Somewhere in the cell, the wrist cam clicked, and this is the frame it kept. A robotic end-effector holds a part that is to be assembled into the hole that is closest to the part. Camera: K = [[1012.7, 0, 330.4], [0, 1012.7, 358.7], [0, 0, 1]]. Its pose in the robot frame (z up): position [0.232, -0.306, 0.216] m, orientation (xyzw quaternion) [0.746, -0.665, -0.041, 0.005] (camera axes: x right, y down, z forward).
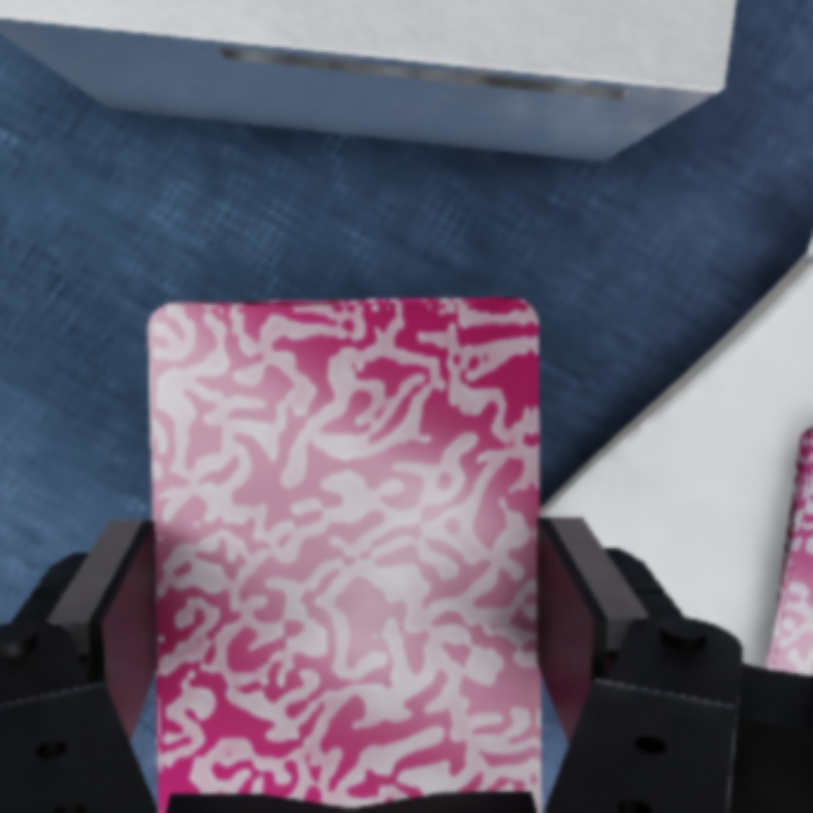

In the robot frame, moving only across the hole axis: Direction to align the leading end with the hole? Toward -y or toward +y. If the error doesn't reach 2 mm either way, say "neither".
-y

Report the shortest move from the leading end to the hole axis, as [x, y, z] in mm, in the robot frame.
[0.0, -7.7, -0.8]

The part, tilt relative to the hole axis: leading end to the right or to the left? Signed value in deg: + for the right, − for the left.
-7

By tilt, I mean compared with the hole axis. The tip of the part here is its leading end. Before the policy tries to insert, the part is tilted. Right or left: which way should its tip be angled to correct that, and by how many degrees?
Right, 7 degrees

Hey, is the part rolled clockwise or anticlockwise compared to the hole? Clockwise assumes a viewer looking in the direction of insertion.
clockwise
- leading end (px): [343, 298]
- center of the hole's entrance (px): [422, 73]
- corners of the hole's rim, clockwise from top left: [215, 46], [632, 90], [621, 100], [223, 58]
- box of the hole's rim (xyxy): [215, 46, 632, 100]
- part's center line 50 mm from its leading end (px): [346, 629]
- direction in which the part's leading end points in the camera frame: [-0.01, -1.00, -0.06]
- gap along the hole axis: 34.1 mm
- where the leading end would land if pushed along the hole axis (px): [369, 67]
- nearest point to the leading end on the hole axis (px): [394, 304]
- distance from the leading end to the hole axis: 7.7 mm
